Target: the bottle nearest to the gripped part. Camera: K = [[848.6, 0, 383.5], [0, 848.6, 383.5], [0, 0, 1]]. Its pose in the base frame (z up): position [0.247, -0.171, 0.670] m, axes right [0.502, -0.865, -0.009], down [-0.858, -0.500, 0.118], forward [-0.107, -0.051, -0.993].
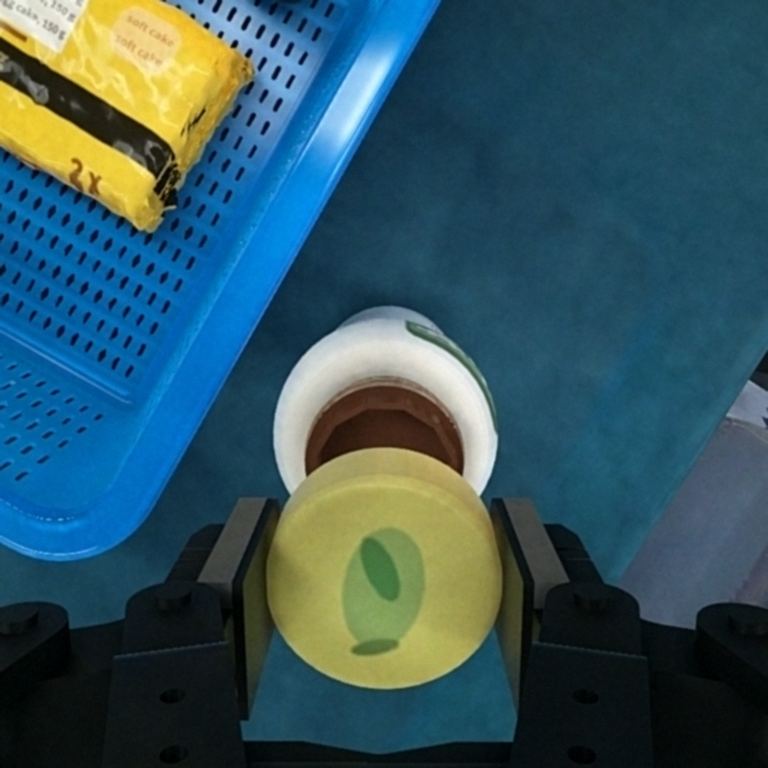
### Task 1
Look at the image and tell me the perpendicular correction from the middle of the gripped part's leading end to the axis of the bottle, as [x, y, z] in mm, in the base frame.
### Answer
[3.6, 2.8, 0.0]
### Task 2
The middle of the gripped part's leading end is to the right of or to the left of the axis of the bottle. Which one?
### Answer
right
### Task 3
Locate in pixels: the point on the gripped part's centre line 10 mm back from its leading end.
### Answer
(384, 574)
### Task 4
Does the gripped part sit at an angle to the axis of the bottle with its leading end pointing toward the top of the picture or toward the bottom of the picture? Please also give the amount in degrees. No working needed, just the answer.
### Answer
9.5 degrees up
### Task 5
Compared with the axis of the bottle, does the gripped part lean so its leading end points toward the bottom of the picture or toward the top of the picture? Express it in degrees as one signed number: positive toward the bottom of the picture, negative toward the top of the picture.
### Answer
-9.5
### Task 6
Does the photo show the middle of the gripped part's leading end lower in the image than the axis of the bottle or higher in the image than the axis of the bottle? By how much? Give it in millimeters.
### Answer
4.5 mm lower
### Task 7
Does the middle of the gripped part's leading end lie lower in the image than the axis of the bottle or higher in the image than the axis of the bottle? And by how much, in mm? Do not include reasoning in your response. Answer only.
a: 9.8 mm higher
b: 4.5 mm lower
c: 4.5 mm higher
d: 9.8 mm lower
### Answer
b
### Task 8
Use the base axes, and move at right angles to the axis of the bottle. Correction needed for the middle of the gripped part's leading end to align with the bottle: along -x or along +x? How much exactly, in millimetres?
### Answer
3.6 mm +x
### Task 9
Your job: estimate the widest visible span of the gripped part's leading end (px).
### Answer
217
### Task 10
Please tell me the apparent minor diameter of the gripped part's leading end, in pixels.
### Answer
196
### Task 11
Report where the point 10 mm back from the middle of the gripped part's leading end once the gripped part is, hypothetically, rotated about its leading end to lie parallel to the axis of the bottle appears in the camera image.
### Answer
(384, 565)
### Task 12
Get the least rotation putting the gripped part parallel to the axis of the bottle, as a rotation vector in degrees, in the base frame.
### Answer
[-4, 9, 0]
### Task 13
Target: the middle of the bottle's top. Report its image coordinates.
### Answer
(383, 475)
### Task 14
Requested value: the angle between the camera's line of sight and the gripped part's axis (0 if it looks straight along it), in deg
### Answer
27.2
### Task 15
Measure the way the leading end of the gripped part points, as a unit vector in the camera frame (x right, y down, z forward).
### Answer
[0.02, -0.28, 0.96]
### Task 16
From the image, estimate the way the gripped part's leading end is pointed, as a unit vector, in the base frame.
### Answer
[0.15, 0.07, -0.99]
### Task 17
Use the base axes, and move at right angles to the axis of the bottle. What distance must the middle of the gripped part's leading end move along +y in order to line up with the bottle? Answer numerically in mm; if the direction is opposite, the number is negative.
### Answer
2.8
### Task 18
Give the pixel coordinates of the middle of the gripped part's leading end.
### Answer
(385, 547)
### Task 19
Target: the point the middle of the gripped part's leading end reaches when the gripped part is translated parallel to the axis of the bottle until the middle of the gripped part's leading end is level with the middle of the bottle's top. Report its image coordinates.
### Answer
(386, 495)
